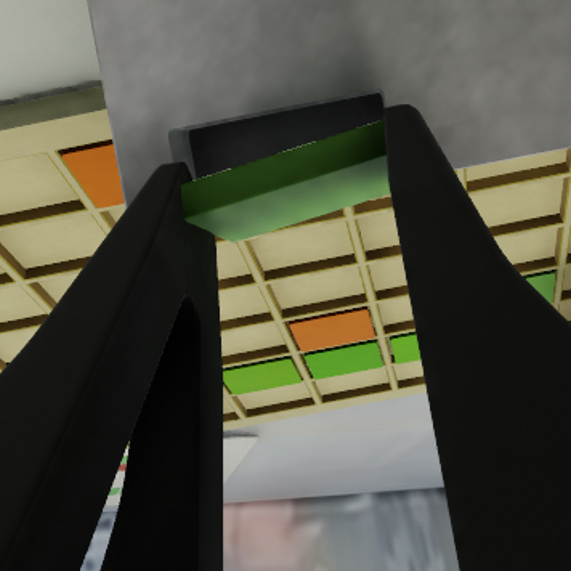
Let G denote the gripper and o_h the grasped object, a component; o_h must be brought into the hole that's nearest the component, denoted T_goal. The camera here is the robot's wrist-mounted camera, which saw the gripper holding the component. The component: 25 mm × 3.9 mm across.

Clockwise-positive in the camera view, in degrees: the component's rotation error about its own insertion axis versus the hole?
-7°

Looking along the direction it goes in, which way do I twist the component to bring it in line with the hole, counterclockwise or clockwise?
Twist it 7° clockwise.

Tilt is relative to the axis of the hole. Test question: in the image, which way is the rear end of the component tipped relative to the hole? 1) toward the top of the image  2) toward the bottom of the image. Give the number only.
1

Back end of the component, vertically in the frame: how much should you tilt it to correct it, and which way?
12°, down

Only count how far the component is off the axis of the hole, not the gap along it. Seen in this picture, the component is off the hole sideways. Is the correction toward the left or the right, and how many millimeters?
Toward the left, 5.2 mm

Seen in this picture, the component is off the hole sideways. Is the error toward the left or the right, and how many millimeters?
Toward the right, 5.2 mm

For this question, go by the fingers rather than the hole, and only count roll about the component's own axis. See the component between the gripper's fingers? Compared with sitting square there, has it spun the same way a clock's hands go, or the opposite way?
It has spun the opposite way to a clock's hands, by 9°.

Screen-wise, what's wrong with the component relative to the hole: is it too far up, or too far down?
It's too far down on the screen.

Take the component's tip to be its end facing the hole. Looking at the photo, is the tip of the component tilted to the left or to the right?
To the right.

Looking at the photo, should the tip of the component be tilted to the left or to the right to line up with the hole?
To the left.
